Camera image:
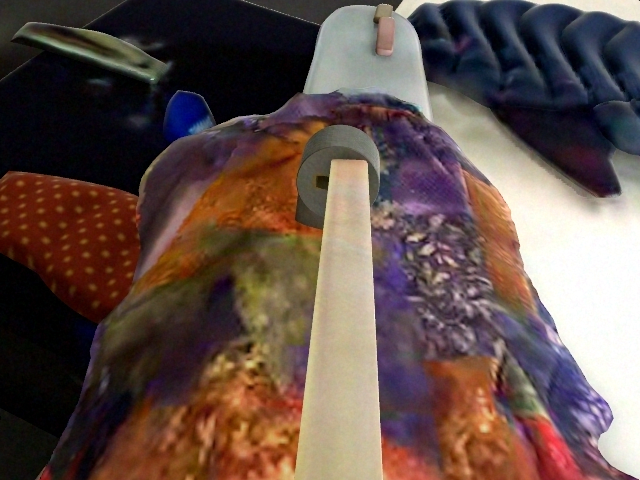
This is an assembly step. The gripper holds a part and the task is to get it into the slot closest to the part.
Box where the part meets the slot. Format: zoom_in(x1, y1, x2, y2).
zoom_in(270, 90, 440, 260)
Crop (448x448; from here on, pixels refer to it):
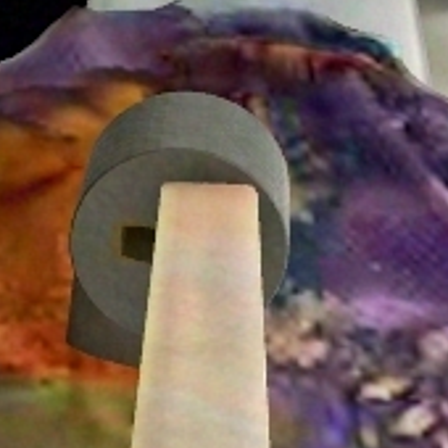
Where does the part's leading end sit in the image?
[209, 188]
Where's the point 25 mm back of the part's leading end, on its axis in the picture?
[208, 229]
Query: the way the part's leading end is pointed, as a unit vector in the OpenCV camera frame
[0.06, -0.46, 0.88]
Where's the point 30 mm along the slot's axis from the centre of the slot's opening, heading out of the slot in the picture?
[169, 316]
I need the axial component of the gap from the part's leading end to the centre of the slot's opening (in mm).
1
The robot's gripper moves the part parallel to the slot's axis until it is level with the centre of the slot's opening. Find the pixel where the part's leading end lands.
[210, 185]
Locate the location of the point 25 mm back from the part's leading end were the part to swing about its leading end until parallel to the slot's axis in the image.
[204, 240]
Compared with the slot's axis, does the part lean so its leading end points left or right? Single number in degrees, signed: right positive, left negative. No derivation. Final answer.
-1
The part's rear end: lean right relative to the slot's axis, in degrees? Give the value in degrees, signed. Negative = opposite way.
1
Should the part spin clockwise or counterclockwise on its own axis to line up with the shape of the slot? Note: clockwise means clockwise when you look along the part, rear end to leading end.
Clockwise
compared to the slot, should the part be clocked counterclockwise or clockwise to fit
clockwise
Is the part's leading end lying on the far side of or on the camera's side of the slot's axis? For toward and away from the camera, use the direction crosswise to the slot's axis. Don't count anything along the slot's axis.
Camera's side
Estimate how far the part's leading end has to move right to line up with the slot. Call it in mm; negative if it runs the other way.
-5
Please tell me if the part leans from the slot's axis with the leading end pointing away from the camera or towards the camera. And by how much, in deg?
6° away
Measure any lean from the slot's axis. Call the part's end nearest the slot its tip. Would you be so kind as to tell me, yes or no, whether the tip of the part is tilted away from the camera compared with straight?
Yes
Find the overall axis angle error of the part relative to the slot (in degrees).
6
